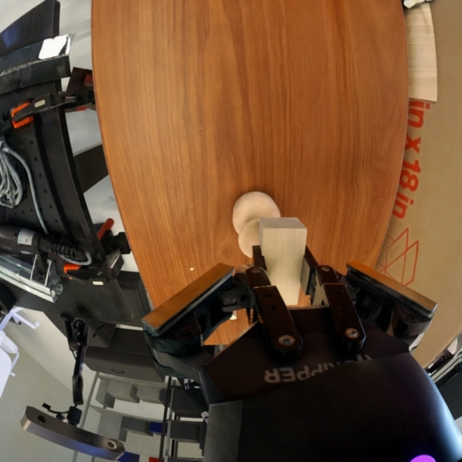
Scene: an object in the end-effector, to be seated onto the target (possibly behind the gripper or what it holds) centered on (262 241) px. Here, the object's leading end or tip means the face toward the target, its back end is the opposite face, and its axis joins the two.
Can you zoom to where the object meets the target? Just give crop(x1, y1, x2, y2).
crop(220, 180, 350, 310)
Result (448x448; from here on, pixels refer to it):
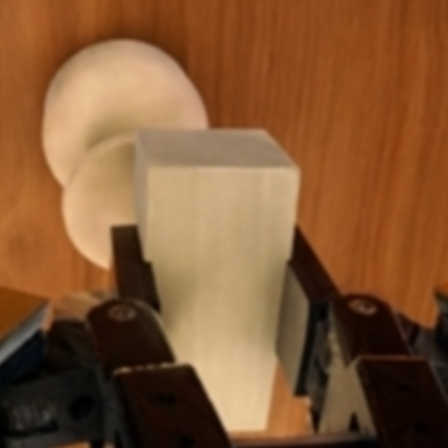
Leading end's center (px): [193, 253]
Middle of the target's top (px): [145, 210]
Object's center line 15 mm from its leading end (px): [202, 282]
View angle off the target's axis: 34 degrees
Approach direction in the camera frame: [-0.02, -0.51, 0.86]
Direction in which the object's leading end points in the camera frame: [0.05, -0.32, 0.95]
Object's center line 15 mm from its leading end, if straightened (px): [206, 294]
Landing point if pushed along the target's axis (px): [181, 216]
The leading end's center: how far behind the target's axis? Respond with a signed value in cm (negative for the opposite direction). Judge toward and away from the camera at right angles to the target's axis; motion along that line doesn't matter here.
0.5
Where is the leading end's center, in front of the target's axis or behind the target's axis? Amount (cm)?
0.5 cm behind
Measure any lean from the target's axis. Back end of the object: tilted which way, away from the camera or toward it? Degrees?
Toward the camera, 13°
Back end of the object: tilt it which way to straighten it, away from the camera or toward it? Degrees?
Away from the camera, 13°
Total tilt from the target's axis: 13 degrees
